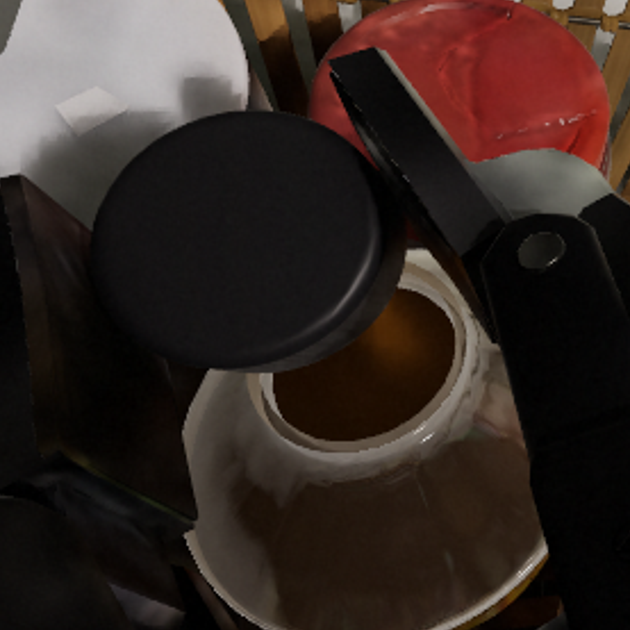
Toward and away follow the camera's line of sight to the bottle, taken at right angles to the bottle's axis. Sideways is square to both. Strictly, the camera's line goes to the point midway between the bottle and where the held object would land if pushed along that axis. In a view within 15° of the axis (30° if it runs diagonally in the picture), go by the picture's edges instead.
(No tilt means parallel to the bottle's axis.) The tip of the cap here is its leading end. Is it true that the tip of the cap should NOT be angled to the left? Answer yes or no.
no
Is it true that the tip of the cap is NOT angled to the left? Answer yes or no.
yes
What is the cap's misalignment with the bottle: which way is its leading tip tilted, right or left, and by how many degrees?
Right, 8 degrees
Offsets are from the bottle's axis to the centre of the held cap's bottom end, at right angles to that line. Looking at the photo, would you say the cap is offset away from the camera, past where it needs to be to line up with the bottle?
Yes
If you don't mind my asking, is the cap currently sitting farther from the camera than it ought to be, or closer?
farther
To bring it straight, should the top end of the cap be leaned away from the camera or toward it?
Lean it 12 degrees away from the camera.
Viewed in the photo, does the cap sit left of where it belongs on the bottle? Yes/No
Yes
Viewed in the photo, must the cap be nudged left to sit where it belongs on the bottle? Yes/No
No
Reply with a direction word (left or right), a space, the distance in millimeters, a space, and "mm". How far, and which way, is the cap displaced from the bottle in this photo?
left 3.0 mm
